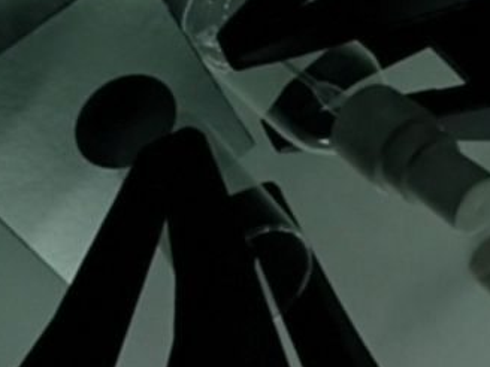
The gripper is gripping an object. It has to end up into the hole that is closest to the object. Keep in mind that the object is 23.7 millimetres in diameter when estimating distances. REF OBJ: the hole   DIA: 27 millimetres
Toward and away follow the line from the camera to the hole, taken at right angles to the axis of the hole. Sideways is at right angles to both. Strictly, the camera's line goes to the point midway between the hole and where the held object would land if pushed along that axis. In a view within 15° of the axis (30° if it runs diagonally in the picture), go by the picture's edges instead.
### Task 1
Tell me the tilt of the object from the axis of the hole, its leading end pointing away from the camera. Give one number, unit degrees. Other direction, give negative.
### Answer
1
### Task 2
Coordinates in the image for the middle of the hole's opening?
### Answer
x=127, y=122
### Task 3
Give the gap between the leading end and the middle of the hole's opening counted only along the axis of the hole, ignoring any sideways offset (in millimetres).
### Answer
24.2 mm
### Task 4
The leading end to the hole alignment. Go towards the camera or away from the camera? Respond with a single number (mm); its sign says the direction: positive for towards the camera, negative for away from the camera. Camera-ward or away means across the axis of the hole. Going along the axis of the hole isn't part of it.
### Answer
-3.1
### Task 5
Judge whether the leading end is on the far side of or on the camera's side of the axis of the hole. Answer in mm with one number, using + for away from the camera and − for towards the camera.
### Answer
-3.1
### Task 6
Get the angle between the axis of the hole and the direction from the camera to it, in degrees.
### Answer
37°
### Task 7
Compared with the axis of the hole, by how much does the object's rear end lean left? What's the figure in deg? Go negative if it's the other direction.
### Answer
0
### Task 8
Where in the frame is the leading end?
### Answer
x=168, y=159
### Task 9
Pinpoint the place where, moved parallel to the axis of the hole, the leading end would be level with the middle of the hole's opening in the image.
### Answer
x=131, y=107
